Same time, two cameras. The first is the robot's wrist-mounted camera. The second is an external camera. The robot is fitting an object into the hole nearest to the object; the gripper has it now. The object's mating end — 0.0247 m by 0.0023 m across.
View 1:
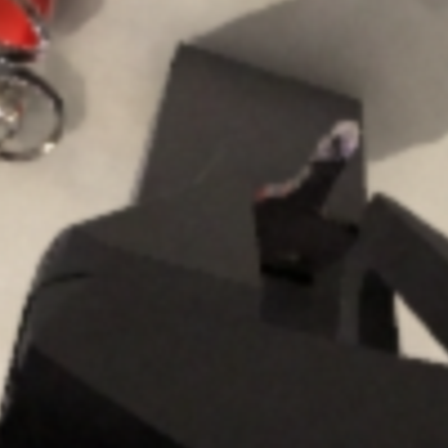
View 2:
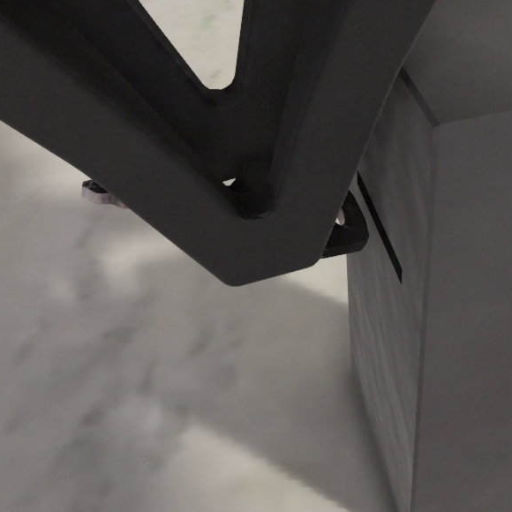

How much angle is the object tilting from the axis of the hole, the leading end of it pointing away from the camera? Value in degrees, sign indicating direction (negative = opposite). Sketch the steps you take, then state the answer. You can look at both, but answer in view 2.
If it were straight, the object would be seen about 80° from end-on
It's seen about 66° from end-on
Its rear end leans 80 - 66 = 14° closer to the camera, so its leading end points farther from the camera
Answer: 14
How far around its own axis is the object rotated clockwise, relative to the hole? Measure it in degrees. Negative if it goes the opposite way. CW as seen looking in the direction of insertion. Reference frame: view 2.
0
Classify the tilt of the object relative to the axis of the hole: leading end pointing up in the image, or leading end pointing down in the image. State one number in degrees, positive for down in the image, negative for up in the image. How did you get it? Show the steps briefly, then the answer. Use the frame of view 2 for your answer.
Leading end at (358, 212)
30 mm back along its center line: (181, 197)
If it were straight, that would be at (181, 247)
The difference has a component of 47.5 px up in the image
At about 6.1 px/mm, that's 47.5 / 6.1 = 7.8 mm
Its rear end leans asin(7.8 / 30) = 15° that way, so its leading end points down in the image
Answer: 15
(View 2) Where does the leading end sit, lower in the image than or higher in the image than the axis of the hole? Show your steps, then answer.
Leading end at (358, 212), hole at (377, 222)
Gap along the axis ≈ 2.4 mm
Pushed straight in, it lands at (373, 210)
Its miss has a component of 12.8 px up in the image
Scale that way ≈ 6.07 px/mm
Offset = 12.8 / 6.07 = 2.1 mm
Answer: higher
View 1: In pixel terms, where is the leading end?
(265, 259)
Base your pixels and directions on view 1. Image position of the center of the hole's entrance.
(247, 262)
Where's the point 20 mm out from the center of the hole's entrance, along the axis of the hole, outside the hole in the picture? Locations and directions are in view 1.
(284, 182)
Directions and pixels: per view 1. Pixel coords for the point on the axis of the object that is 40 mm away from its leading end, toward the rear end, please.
(339, 148)
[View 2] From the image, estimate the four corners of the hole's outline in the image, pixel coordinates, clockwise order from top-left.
(356, 167), (402, 268), (401, 285), (357, 183)
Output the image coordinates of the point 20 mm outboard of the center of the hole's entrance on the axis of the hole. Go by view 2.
(257, 245)
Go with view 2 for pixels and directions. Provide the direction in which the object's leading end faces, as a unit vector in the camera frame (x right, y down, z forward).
[0.98, 0.07, 0.18]
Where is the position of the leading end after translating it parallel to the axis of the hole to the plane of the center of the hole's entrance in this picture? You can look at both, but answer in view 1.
(261, 268)
